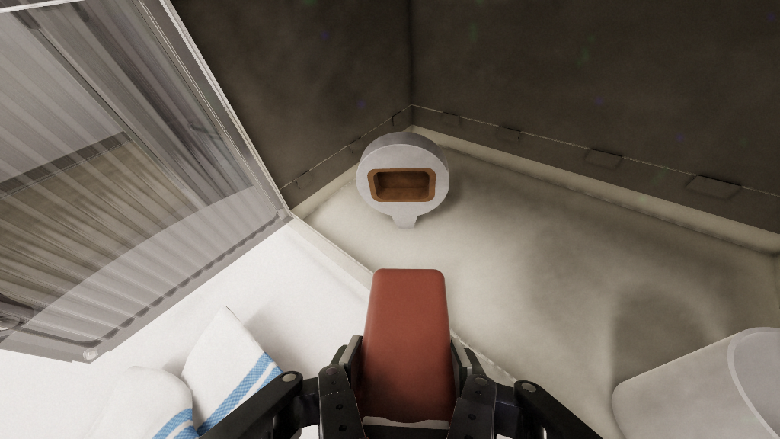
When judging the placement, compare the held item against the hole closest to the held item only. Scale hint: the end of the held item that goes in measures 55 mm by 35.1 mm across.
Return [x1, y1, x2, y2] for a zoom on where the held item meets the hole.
[230, 59, 610, 439]
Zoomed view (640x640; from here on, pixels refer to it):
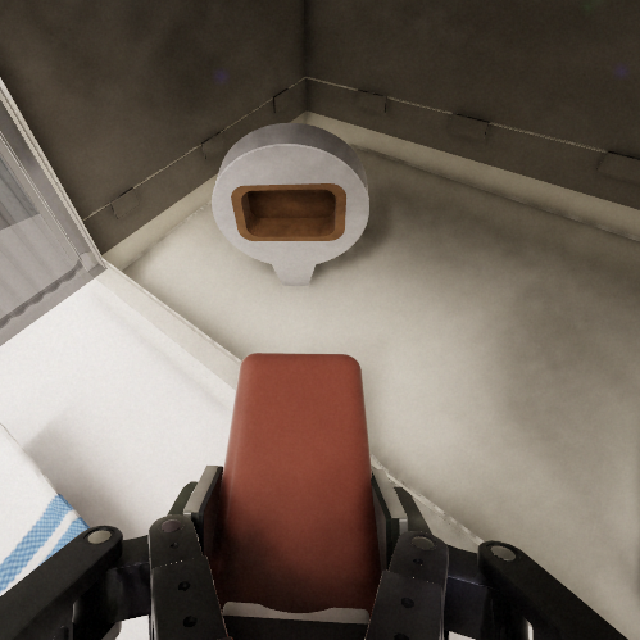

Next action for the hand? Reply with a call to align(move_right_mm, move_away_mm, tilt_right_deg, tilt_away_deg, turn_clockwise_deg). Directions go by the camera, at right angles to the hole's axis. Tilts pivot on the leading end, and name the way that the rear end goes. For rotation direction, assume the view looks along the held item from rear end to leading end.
align(-13.1, -9.9, -1, 6, -1)
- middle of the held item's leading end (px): (300, 368)
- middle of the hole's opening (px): (288, 214)
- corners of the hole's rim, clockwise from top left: (239, 191), (336, 188), (335, 236), (248, 237)
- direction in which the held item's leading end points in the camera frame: [0.08, -0.68, 0.73]
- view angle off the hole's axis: 41°
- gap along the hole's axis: 100 mm
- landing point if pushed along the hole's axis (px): (308, 227)
